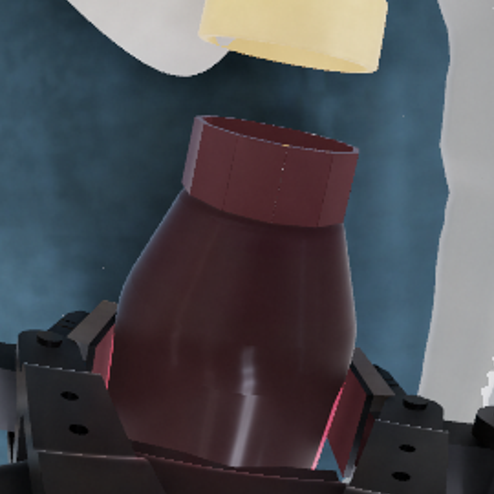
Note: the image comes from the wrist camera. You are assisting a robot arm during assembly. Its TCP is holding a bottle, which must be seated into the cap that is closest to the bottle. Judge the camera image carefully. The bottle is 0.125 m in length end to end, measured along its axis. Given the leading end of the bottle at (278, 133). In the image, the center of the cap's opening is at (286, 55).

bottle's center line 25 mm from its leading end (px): (255, 239)
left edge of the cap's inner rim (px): (207, 39)
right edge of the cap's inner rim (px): (366, 71)
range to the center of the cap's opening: 12.5 cm
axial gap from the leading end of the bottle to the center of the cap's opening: 18 mm
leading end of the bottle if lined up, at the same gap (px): (271, 130)

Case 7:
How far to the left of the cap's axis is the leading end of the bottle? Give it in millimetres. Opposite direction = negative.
-2

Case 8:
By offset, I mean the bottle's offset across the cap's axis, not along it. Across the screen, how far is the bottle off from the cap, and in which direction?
2 mm to the right

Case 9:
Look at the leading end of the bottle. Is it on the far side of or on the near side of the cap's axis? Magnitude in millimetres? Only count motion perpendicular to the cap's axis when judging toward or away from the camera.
Hard to tell from this view: somewhere between 11 mm to the near side and 8 mm to the far side. I'd look again from closer, or from another side.

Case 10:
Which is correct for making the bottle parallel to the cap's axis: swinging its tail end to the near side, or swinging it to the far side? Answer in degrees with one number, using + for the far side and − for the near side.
-3

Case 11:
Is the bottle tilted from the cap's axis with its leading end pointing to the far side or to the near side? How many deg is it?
3° to the near side
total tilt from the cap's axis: 4°
